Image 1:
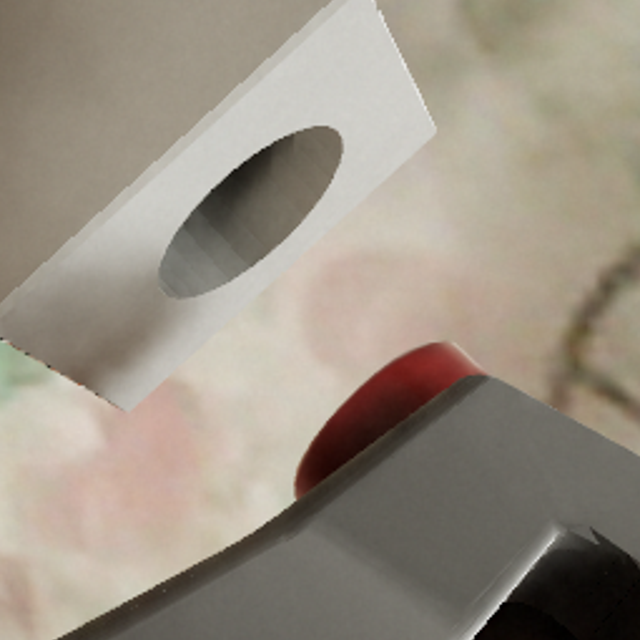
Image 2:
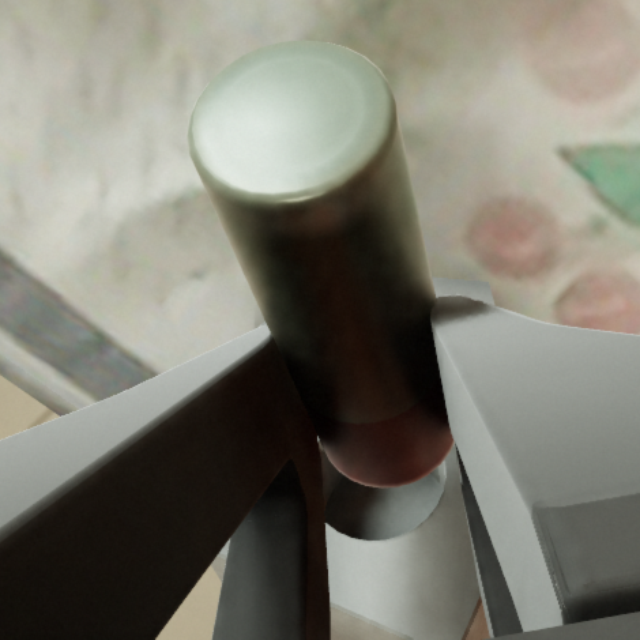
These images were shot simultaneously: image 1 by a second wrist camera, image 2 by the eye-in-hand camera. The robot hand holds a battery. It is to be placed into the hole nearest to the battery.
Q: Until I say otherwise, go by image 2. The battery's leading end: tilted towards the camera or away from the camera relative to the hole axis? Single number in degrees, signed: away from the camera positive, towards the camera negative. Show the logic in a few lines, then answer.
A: If it were straight, the battery would be seen about 25° from end-on
It's seen about 26° from end-on
Its tail end leans 26 - 25 = 1° away from the camera, so its leading end points towards the camera
Final answer: -1
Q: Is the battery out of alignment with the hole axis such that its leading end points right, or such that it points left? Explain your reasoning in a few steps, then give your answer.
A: Leading end at [392, 429]
50 mm back along its center line: [288, 113]
If it were straight, that would be at [334, 112]
The difference has a component of 44.4 px left
At about 15.23 px/mm, that's 44.4 / 15.23 = 2.9 mm
Its tail end leans asin(2.9 / 50) = 3° that way, so its leading end points right
Final answer: right
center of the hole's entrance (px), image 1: [252, 214]
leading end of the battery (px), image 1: [357, 404]
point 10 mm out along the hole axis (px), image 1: [350, 323]
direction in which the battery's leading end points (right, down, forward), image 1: [-0.66, -0.66, 0.36]
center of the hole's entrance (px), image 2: [376, 473]
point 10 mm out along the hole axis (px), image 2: [368, 436]
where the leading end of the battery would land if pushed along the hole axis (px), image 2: [402, 482]
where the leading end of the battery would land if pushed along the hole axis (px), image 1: [217, 246]
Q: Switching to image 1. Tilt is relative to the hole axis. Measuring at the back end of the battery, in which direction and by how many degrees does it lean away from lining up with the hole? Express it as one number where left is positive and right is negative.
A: -3°
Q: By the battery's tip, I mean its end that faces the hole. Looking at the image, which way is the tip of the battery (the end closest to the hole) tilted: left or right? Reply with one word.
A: left
